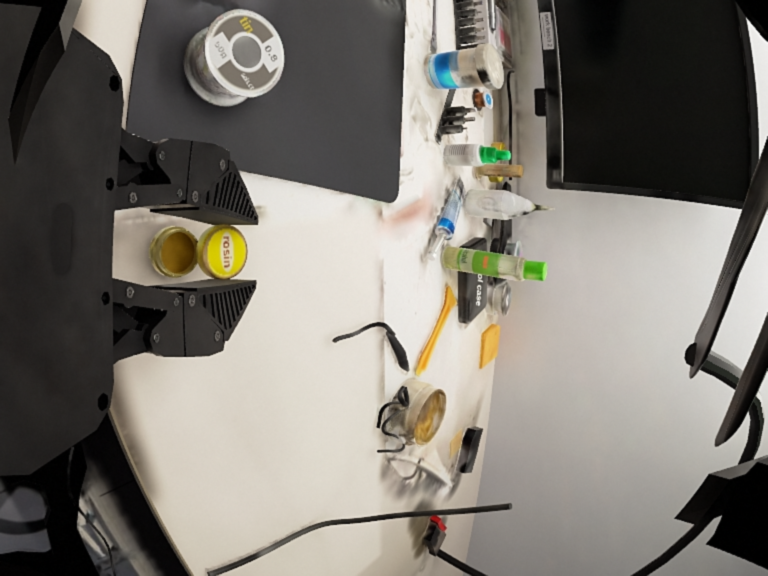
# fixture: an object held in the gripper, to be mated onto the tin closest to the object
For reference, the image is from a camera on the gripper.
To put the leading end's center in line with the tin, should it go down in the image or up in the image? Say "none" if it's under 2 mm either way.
Down
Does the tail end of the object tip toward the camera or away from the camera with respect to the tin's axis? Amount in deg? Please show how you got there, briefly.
If it were straight, the object would be seen about 30° from end-on
It's seen about 32° from end-on
Its tail end leans 32 - 30 = 2° away from the camera, so its leading end points toward the camera
Answer: Away, 2°
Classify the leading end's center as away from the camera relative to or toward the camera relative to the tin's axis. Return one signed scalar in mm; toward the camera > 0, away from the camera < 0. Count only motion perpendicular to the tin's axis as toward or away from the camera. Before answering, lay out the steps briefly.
Leading end at [219, 251], tin at [180, 253]
Gap along the axis ≈ 19.4 mm
Pushed straight on, it lands at [203, 249]
Its miss has a component of 22.6 px away from the camera
Scale that way ≈ 1.49 px/mm
Offset = 22.6 / 1.49 = 15.2 mm
Answer: -15.2
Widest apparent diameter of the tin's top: 47 px
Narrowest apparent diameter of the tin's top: 41 px
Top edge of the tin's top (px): [184, 229]
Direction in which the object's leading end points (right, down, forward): [-0.83, -0.07, 0.56]
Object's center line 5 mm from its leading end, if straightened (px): [223, 252]
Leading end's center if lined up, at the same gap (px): [194, 255]
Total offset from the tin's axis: 15.7 mm
